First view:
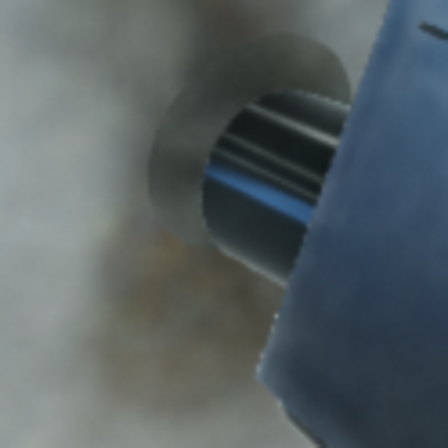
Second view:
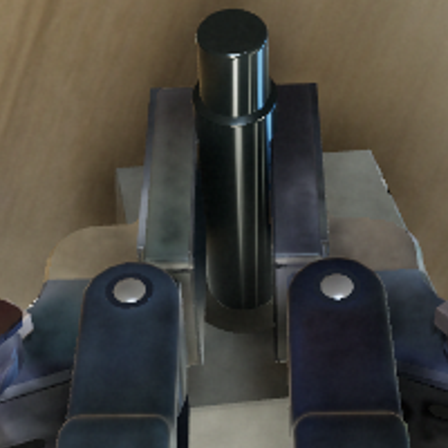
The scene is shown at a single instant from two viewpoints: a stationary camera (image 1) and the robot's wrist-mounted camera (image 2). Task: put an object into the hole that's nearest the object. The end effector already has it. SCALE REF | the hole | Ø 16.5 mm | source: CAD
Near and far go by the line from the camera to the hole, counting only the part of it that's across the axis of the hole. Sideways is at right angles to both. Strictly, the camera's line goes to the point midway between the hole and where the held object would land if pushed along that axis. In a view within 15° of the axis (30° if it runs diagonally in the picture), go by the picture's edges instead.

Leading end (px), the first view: (268, 177)
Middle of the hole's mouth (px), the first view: (251, 148)
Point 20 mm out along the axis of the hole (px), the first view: (413, 306)
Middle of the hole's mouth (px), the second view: (240, 298)
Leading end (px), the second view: (244, 280)
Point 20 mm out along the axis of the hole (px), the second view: (246, 203)
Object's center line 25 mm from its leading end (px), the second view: (239, 183)
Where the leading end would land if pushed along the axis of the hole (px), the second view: (243, 296)
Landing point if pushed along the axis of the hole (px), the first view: (245, 153)
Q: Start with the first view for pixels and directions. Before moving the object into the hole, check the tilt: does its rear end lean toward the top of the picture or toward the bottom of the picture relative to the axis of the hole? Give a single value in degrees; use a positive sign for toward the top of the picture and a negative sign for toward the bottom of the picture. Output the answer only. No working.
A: +13
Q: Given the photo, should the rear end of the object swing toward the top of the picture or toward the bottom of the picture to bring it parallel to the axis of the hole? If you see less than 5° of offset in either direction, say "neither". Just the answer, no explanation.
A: Down
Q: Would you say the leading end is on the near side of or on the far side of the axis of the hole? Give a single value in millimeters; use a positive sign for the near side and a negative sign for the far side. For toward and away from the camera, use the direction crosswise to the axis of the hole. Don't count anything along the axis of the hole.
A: 0
